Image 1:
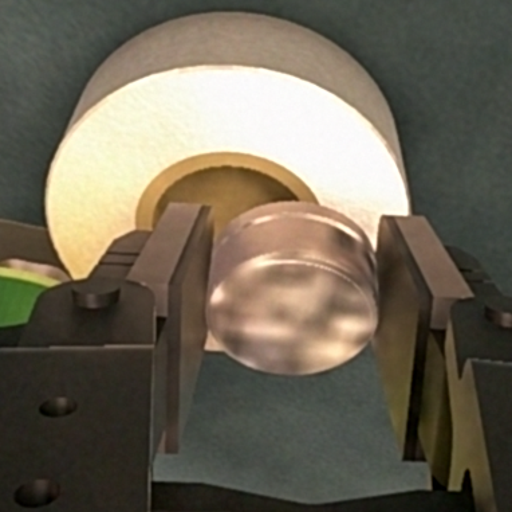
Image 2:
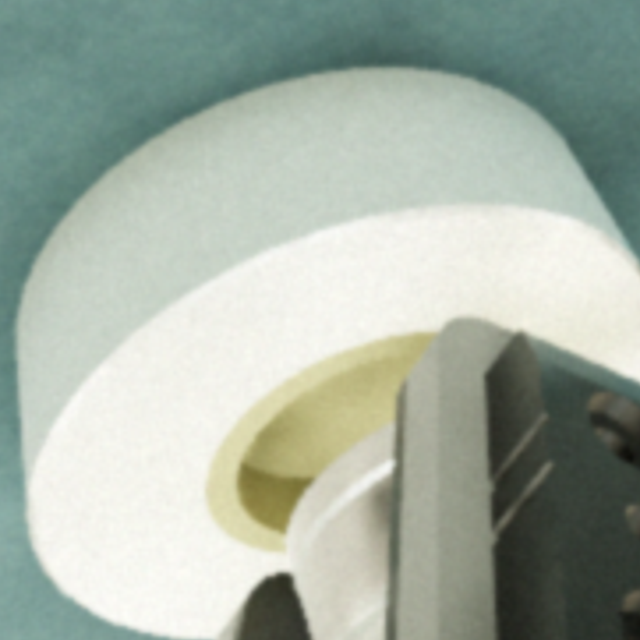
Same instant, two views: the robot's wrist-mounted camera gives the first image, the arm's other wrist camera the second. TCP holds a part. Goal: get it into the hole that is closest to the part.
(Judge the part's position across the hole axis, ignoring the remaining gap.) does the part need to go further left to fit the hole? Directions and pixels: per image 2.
yes
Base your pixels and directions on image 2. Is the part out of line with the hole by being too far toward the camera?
Yes
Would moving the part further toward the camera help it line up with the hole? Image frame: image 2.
No
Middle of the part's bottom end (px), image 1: (293, 266)
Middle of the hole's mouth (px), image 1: (230, 230)
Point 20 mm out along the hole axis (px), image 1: (223, 307)
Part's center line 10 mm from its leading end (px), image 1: (292, 309)
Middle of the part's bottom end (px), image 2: (440, 493)
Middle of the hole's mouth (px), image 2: (377, 448)
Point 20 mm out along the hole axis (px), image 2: (437, 631)
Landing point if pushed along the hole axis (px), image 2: (395, 371)
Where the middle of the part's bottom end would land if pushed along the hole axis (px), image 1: (293, 215)
